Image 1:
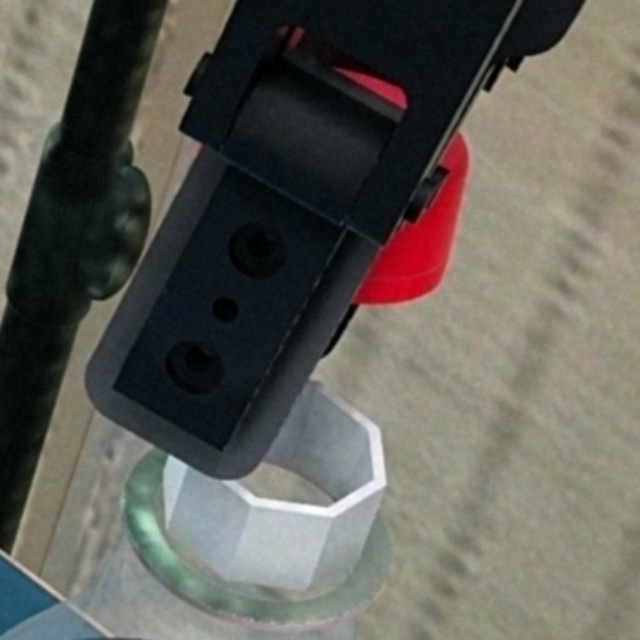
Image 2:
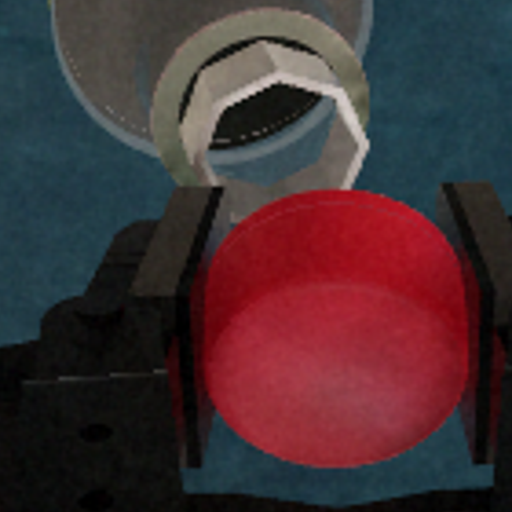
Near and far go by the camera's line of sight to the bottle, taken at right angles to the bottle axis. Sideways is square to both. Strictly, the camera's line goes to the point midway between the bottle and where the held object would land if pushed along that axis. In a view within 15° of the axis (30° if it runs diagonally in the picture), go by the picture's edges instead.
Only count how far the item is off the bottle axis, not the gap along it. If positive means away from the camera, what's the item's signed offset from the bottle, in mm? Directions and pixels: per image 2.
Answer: +4.6 mm

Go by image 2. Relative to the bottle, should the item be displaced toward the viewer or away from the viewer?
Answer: Toward the viewer

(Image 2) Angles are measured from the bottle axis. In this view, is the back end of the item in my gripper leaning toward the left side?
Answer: Yes
